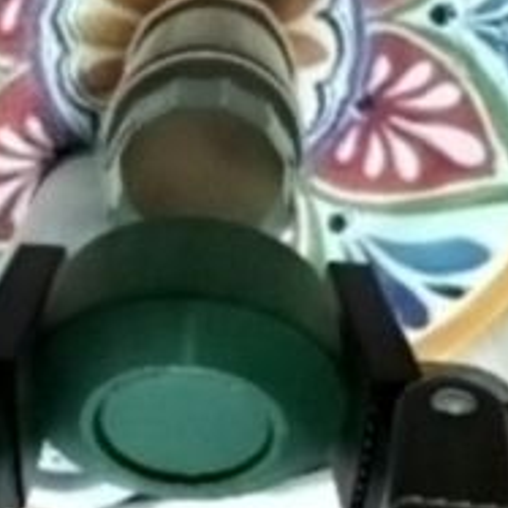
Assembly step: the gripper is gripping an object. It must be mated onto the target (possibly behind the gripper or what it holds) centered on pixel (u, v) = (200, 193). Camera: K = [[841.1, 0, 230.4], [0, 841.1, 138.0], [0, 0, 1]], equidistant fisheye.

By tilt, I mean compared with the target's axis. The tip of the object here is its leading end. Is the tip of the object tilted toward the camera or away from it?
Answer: toward
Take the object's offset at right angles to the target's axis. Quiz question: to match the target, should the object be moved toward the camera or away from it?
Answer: Toward it
